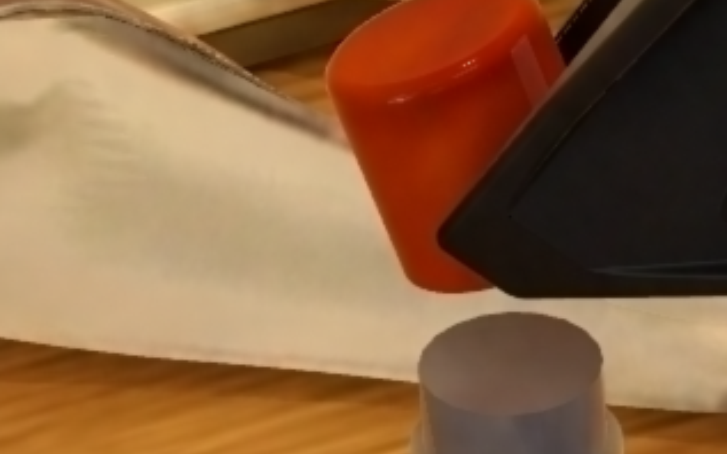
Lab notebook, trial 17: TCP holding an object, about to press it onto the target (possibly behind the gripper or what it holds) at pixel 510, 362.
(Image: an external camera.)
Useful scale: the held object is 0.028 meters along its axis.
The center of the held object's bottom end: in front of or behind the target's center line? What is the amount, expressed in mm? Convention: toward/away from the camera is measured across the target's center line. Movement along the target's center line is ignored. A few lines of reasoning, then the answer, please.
Lower end at [511, 232], target at [510, 362]
Gap along the axis ≈ 16.0 mm
Pushed straight on, it lands at [517, 345]
Its miss has a component of 16.4 px away from the viewer
Scale that way ≈ 4.72 px/mm
Offset = 16.4 / 4.72 = 3.5 mm
Answer: 3.5 mm behind
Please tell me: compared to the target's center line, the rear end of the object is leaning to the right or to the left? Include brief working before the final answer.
Lower end at [511, 232]
20 mm back along its center line: [452, 86]
If it were straight, that would be at [502, 85]
The difference has a component of 50.8 px to the left
At about 8.66 px/mm, that's 50.8 / 8.66 = 5.9 mm
Its rear end leans asin(5.9 / 20) = 17° that way, so its lower end points to the right
Answer: left
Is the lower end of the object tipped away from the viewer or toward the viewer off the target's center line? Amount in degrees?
6° toward
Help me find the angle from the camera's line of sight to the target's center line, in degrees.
56
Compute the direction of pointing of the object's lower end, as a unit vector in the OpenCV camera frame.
[0.36, 0.86, 0.36]
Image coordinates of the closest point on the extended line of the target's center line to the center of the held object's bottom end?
[503, 248]
